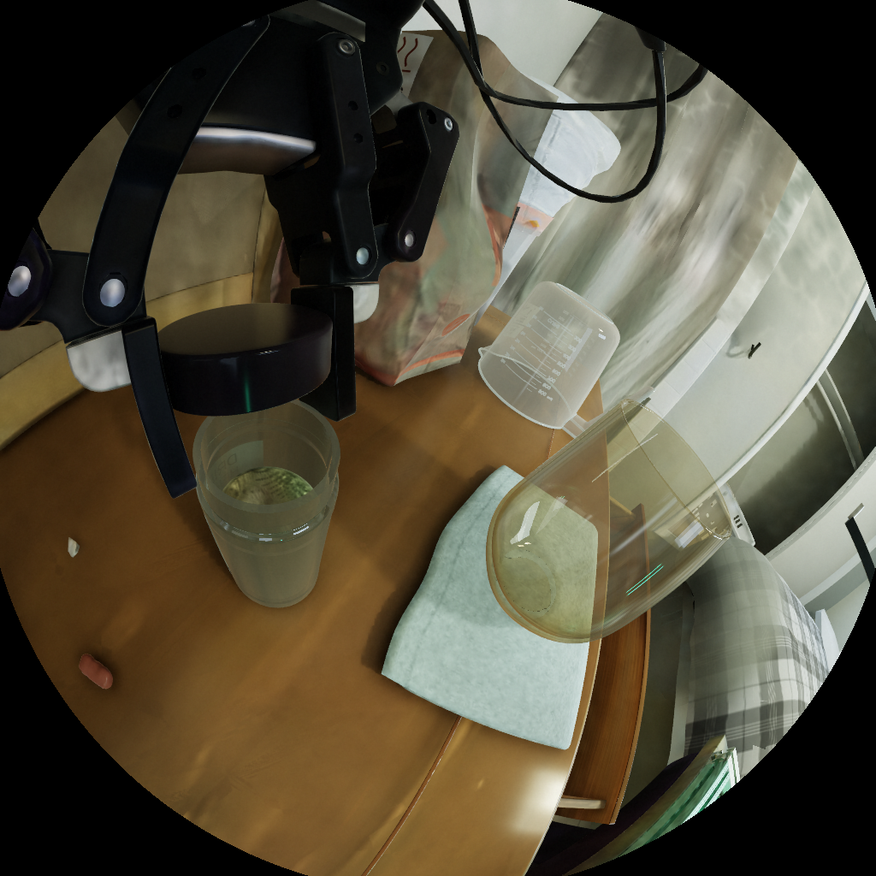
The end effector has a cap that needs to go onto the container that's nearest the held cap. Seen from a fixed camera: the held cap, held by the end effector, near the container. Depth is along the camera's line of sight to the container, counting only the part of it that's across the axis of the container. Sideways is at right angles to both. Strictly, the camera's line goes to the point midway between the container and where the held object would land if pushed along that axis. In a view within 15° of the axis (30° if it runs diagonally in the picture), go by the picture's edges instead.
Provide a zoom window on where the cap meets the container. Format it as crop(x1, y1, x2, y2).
crop(70, 250, 380, 560)
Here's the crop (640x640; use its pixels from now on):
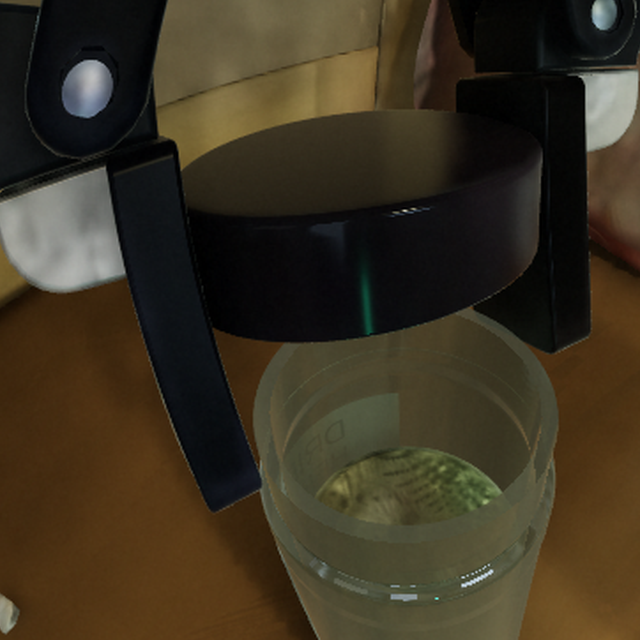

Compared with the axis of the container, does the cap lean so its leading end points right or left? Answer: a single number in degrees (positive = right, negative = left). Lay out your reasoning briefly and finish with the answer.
Leading end at x=359, y=246
10 mm back along its center line: x=354, y=165
If it were straight, that would be at x=362, y=173
The difference has a component of 9.6 px left
At about 8.52 px/mm, that's 9.6 / 8.52 = 1.1 mm
Its tail end leans asin(1.1 / 10) = 6° that way, so its leading end points right
=> 6

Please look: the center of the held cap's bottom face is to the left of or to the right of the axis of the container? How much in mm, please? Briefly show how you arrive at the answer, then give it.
Leading end at x=359, y=246, container at x=405, y=401
Gap along the axis ≈ 13.1 mm
Pushed straight on, it lands at x=359, y=328
Its miss has a component of 44.1 px left
Scale that way ≈ 7.6 px/mm
Offset = 44.1 / 7.6 = 5.8 mm
=> 5.8 mm left

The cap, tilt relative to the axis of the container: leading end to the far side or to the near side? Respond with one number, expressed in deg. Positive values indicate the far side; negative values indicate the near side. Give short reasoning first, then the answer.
If it were straight, the cap would be seen about 54° from end-on
It's seen about 68° from end-on
Its tail end leans 68 - 54 = 14° to the far side, so its leading end points to the near side
=> -14

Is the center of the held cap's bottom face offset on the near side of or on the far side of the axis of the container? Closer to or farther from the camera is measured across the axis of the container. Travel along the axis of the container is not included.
far side
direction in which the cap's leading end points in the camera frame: [-0.19, 0.82, 0.55]
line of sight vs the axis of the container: 41 deg
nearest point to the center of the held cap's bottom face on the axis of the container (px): x=407, y=319
